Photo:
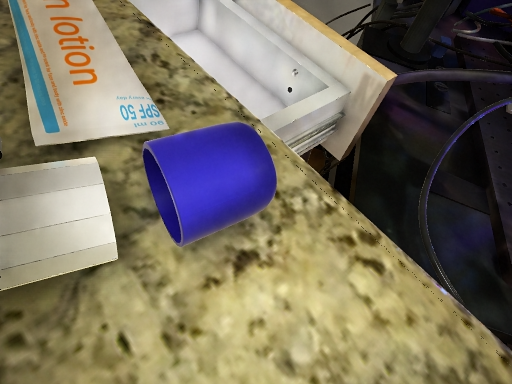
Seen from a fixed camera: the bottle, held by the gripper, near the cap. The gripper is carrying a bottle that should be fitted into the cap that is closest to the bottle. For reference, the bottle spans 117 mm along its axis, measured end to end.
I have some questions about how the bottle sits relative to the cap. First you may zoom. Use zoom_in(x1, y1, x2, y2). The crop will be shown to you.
zoom_in(0, 0, 310, 310)
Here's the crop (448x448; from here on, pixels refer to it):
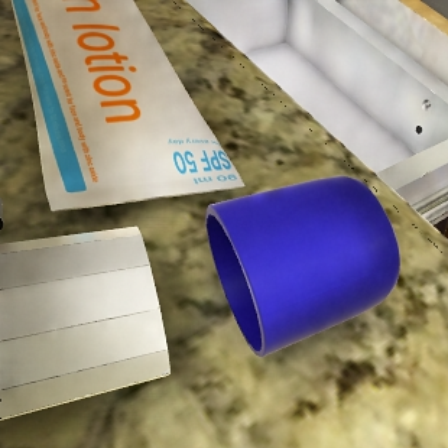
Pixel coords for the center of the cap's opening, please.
(233, 284)
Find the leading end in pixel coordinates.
(153, 302)
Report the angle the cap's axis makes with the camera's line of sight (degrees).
81
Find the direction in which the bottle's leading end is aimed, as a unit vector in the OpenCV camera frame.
[0.87, -0.20, 0.46]
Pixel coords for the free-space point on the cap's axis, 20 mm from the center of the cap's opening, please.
(144, 313)
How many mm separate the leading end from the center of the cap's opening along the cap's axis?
17.6 mm
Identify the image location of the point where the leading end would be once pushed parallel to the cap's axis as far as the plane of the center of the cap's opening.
(233, 276)
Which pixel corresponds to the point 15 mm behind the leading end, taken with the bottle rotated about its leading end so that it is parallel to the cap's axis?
(76, 327)
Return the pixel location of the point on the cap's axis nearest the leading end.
(156, 309)
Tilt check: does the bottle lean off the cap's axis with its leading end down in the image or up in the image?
down
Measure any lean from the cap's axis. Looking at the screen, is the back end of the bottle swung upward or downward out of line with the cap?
upward
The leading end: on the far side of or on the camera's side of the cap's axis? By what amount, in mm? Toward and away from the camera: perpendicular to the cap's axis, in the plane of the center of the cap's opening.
2.9 mm to the camera's side
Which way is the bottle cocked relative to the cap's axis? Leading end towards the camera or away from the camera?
away
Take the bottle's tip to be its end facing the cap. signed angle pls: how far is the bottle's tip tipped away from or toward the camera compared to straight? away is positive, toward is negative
+2°
